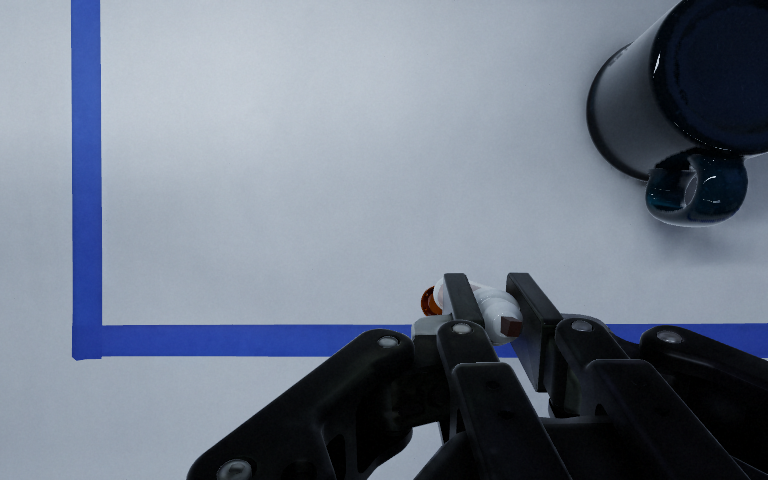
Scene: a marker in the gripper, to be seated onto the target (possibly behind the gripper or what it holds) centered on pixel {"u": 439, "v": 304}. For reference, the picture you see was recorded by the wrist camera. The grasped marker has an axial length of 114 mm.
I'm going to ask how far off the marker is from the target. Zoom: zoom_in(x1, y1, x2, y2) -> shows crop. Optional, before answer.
zoom_in(410, 240, 510, 340)
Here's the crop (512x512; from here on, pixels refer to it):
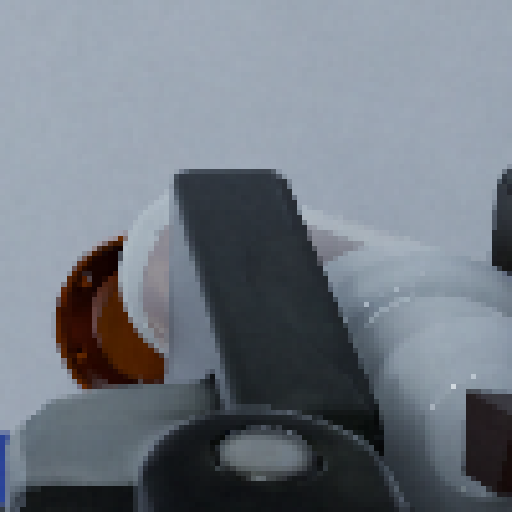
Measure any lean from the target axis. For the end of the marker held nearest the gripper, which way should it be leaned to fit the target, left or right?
left
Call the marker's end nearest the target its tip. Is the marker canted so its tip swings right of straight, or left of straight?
Left
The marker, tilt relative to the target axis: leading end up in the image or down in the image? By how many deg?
Down, 1°
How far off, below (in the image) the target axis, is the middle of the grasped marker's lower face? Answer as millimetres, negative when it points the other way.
-6
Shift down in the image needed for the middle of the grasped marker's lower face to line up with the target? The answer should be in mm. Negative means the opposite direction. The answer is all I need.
6
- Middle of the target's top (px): (150, 331)
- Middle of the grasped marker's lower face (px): (212, 274)
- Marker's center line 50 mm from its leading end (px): (309, 330)
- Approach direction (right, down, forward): [0.07, 0.01, 1.00]
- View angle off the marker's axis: 9°
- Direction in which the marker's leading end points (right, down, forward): [-0.01, 0.02, 1.00]
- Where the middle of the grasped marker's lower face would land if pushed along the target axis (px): (209, 269)
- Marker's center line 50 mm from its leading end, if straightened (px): (252, 341)
